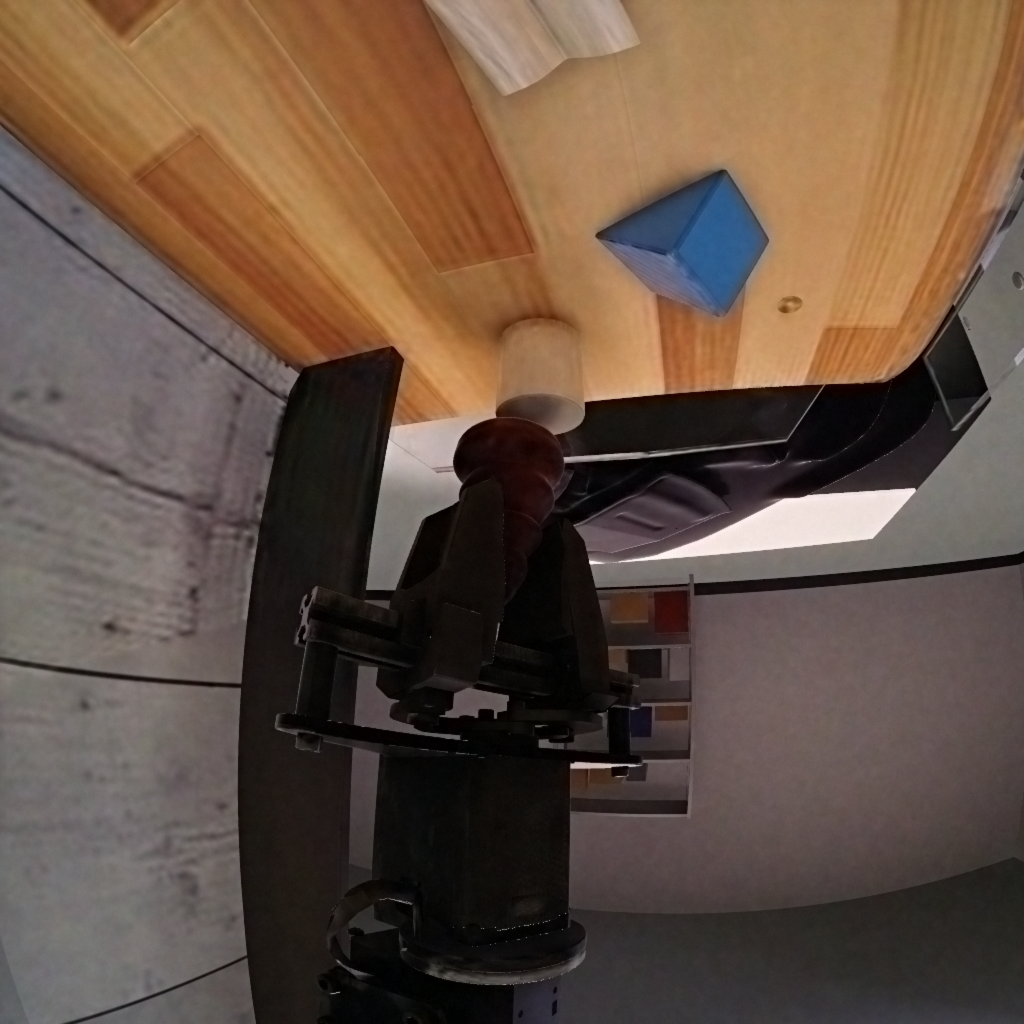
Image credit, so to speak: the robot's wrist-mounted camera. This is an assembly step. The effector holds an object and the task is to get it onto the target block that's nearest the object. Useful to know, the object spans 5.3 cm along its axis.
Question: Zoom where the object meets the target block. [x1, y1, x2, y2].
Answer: [370, 320, 660, 610]
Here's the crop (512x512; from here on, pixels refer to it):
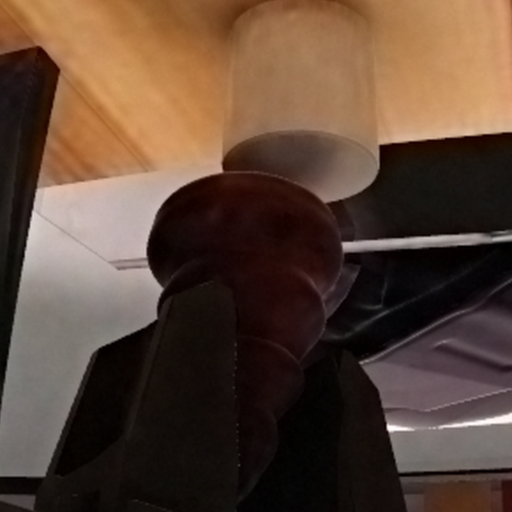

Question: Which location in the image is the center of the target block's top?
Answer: (300, 172)

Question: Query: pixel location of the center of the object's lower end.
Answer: (246, 221)

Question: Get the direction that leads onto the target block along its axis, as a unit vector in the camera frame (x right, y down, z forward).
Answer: [0.03, -0.95, 0.30]

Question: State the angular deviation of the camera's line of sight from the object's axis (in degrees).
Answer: 52°

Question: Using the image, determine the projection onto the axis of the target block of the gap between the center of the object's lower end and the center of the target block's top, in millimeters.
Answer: 10 mm

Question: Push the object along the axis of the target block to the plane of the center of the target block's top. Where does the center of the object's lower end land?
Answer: (248, 169)

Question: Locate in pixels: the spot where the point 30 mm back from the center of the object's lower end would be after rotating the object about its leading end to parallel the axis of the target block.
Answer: (241, 388)

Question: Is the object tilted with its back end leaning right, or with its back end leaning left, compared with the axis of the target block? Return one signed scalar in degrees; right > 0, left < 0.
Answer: -1

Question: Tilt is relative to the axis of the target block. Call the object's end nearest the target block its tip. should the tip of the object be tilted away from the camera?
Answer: no

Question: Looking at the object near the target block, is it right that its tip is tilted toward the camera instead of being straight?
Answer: No

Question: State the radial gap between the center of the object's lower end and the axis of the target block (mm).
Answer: 9 mm
